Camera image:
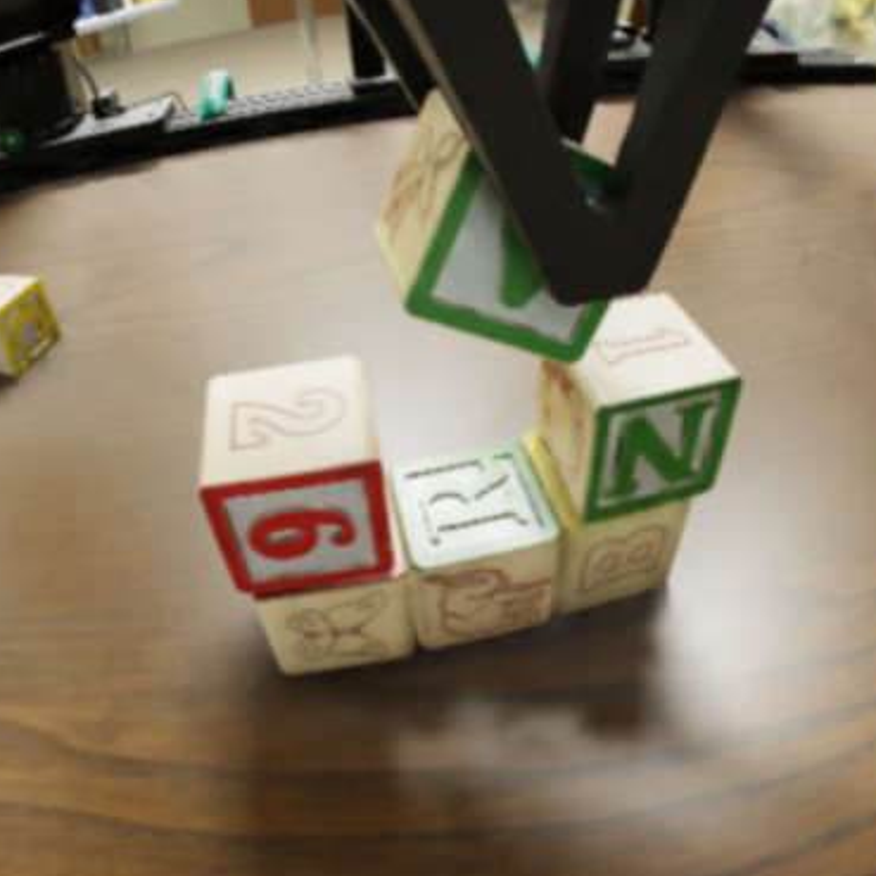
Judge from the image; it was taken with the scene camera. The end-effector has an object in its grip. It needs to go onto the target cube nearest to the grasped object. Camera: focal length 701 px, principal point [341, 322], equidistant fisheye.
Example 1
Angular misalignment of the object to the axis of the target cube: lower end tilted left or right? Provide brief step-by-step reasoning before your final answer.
Lower end at [466, 301]
10 mm back along its center line: [492, 245]
If it were straight, that would be at [464, 246]
The difference has a component of 28.3 px right
At about 6.42 px/mm, that's 28.3 / 6.42 = 4.4 mm
Its upper end leans asin(4.4 / 10) = 26° that way, so its lower end points left
Final answer: Left
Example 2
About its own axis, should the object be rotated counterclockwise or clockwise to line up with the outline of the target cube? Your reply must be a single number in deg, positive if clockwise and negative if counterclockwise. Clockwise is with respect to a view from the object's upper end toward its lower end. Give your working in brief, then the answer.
Across its lower end, its midline runs from [382, 274] to [542, 326]
Matched to the target cube, that would run from [383, 275] to [541, 325]
So it's rolled about 2° clockwise
Final answer: -2
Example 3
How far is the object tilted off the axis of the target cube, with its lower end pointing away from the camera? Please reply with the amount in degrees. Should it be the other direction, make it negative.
-14
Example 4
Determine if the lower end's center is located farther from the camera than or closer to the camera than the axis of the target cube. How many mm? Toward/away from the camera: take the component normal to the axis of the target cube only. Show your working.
Lower end at [466, 301], target cube at [470, 498]
Gap along the axis ≈ 46.7 mm
Pushed straight on, it lands at [472, 500]
Its miss has a component of 1.3 px closer to the camera
Scale that way ≈ 3.64 px/mm
Offset = 1.3 / 3.64 = 0.4 mm
Final answer: Closer, 0.4 mm
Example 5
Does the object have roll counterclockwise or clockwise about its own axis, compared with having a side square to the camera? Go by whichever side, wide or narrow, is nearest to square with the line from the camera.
Counterclockwise
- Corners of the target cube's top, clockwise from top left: [384, 462], [518, 435], [566, 537], [412, 572]
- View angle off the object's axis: 74°
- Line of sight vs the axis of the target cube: 42°
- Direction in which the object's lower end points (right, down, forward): [-0.35, 0.86, 0.37]
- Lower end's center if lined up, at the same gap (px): [464, 300]
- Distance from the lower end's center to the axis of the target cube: 0.5 mm
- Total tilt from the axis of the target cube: 29°
